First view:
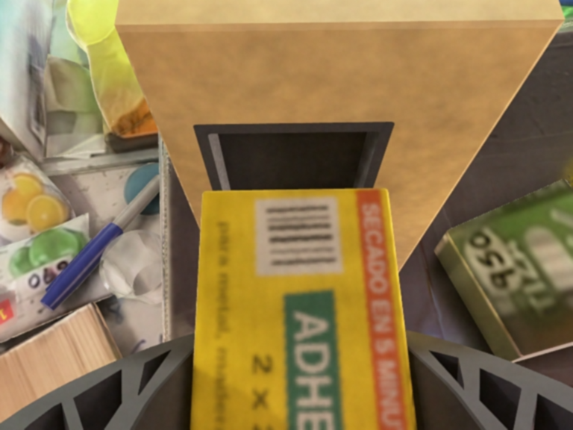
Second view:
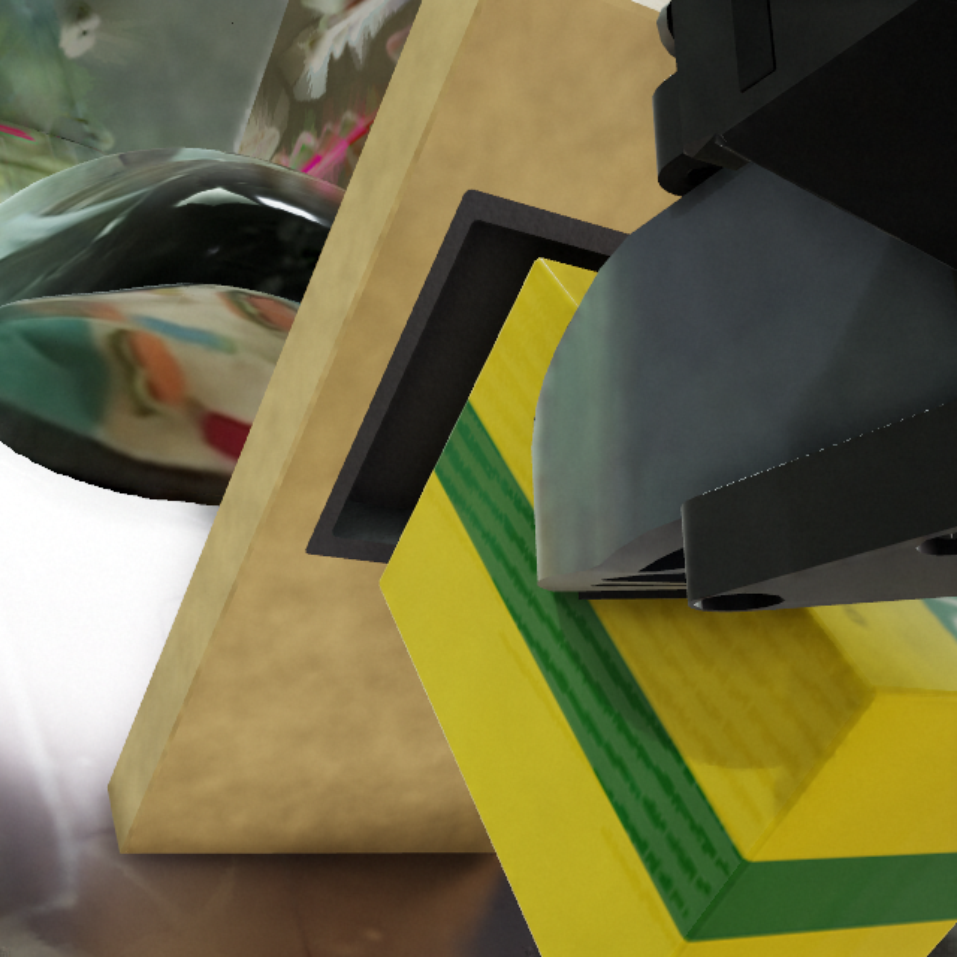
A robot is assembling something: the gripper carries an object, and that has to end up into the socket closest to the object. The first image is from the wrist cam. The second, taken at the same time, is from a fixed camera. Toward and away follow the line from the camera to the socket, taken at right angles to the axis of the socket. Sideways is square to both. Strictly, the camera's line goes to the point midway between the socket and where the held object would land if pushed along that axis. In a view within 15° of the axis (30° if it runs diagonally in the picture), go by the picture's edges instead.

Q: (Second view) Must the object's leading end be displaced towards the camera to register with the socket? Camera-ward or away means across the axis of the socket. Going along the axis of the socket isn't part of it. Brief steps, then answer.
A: The second view: leading end at [571, 449], socket at [517, 411]
The first view: leading end at [293, 233], socket at [292, 187]
Let g be the gap along the axis, d the offset away from the second view's camera, and s the offset to the right in the second view
s ≈ 3.6 mm
In the second view it looks 8.9 mm out along the axis: 0.66 g + 0.75 d - 0.01 s = 8.9
In the first view it looks 0.0 mm across the axis (right is positive): 0.79 d + 0.62 s = 0.0
Solving: g = 16.7 mm, d = -2.8 mm
Final answer: No
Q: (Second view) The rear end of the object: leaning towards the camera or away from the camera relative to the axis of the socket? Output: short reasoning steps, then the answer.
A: If it were straight, the object would be seen about 44° from end-on
It's seen about 46° from end-on
Its rear end leans 46 - 44 = 2° away from the camera, so its leading end points towards the camera
Final answer: Away
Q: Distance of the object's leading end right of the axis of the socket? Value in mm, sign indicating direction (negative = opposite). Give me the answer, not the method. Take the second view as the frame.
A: 3.6
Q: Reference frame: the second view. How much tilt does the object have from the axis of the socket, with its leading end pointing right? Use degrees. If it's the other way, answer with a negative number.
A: 0
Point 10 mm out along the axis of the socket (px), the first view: [293, 217]
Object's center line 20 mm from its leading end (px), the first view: [297, 305]
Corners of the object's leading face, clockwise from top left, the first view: [201, 189], [386, 181], [356, 262], [230, 267]
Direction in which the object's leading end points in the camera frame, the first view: [-0.04, -0.91, 0.41]
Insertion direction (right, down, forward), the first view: [-0.01, -0.91, 0.42]
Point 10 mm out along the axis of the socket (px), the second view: [541, 448]
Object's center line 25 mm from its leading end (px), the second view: [649, 562]
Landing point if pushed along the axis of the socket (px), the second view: [529, 386]
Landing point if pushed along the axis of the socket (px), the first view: [292, 179]
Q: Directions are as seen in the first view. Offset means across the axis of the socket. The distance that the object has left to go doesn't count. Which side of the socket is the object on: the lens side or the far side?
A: the lens side
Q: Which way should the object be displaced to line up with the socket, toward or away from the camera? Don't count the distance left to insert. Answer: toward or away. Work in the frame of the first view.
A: away
